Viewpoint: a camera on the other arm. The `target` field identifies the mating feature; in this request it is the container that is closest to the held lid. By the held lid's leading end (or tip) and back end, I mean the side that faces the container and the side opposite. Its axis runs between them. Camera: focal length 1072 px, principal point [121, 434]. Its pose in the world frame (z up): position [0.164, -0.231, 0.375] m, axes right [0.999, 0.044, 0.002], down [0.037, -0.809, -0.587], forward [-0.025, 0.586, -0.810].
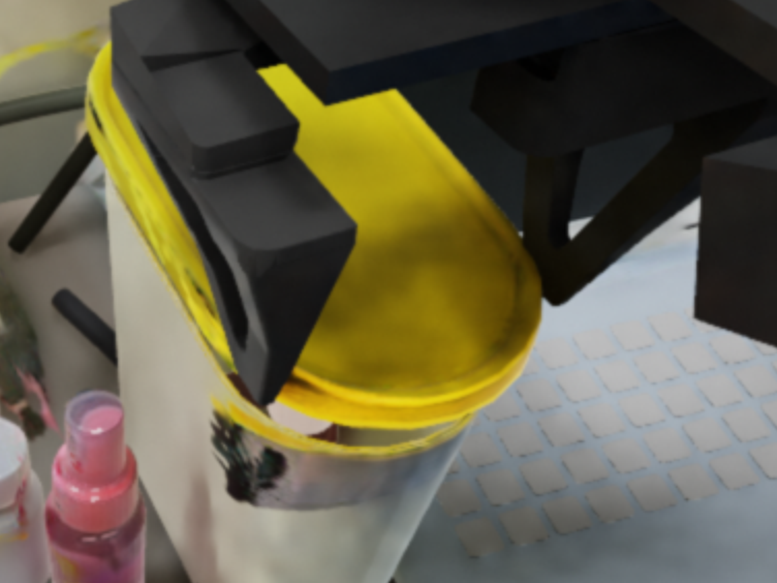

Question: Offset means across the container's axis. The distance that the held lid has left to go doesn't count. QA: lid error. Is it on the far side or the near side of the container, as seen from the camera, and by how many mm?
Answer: Near side, 8 mm
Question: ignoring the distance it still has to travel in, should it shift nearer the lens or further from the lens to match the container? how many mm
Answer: further from the lens, 8 mm
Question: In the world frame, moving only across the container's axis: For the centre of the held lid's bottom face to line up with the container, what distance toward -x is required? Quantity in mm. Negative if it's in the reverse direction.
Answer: -2
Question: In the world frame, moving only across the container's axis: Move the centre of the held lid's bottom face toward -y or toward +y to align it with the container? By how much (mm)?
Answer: 8 mm +y
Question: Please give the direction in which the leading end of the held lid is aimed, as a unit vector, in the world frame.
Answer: [-0.01, 0.01, -1.00]
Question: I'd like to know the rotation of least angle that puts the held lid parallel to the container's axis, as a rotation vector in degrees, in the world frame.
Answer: [-1, -1, 0]
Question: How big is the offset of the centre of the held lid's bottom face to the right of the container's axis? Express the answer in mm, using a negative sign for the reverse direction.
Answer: -1
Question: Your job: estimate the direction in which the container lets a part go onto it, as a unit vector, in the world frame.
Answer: [0.00, 0.00, -1.00]
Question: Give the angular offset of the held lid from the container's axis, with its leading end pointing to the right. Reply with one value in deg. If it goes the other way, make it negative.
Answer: -1
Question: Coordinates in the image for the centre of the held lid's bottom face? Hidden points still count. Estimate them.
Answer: [291, 198]
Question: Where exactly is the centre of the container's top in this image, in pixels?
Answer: [287, 242]
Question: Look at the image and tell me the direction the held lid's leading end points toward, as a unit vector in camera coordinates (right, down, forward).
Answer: [-0.02, 0.58, 0.82]
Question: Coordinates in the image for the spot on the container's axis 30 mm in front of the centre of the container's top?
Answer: [300, 163]
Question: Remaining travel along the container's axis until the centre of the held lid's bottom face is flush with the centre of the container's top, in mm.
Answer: 24 mm
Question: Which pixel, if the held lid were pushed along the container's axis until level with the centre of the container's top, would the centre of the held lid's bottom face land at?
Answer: [281, 261]
